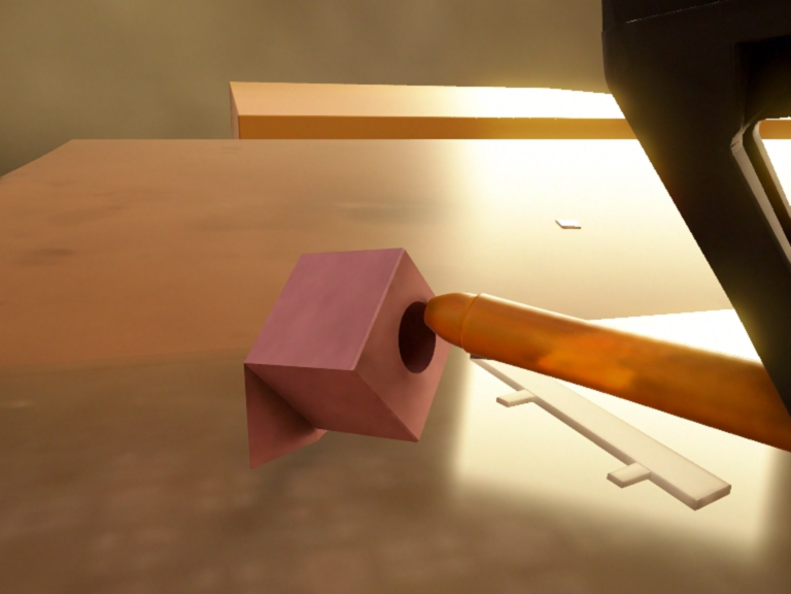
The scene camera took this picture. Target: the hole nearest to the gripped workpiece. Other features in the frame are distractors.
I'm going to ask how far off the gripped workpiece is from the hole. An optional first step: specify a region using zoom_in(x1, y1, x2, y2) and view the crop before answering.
zoom_in(300, 170, 630, 500)
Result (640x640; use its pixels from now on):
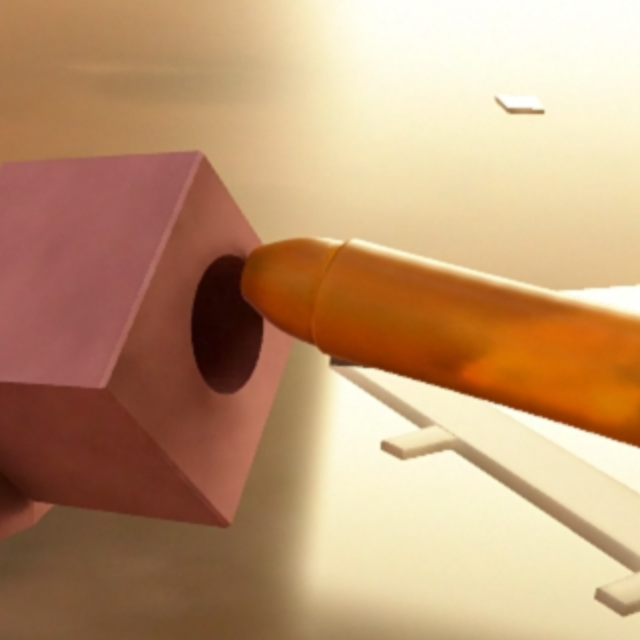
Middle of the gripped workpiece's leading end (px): [252, 272]
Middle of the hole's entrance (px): [229, 324]
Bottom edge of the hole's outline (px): [227, 395]
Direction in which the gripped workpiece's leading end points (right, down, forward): [-0.85, -0.23, 0.47]
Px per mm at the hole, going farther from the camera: 4.4
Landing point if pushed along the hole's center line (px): [242, 272]
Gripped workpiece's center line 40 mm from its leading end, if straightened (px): [592, 274]

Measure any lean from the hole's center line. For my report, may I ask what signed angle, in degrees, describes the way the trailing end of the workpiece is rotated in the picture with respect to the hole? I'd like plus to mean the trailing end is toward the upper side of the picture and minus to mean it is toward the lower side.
-14°

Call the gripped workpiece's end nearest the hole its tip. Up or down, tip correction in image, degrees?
Down 14°

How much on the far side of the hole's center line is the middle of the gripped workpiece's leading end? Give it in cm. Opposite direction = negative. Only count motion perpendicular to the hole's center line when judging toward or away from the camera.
0.3

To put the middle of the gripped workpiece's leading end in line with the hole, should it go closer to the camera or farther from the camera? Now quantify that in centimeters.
Closer, 0.3 cm

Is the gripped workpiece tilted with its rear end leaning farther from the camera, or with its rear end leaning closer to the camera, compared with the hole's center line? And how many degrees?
Farther, 5 deg

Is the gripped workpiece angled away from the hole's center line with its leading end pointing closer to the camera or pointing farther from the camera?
Closer
